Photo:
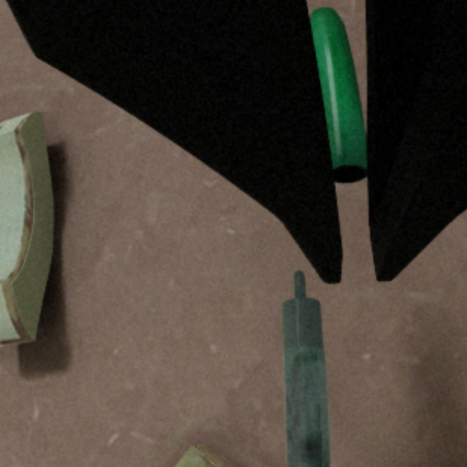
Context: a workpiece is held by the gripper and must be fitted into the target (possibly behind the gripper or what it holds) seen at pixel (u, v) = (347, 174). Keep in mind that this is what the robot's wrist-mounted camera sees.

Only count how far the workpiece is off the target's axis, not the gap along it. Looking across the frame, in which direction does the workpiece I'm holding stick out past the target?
To the left.

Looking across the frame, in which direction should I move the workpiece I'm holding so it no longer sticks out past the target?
To the right.

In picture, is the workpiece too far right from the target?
No

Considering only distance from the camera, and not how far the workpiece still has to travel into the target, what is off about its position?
It is too close to the camera

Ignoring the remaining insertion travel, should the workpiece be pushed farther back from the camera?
Yes.

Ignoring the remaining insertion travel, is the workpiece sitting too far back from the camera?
No.

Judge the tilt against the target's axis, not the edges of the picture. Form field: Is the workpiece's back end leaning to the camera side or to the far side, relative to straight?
The back end leans 11° to the camera side.
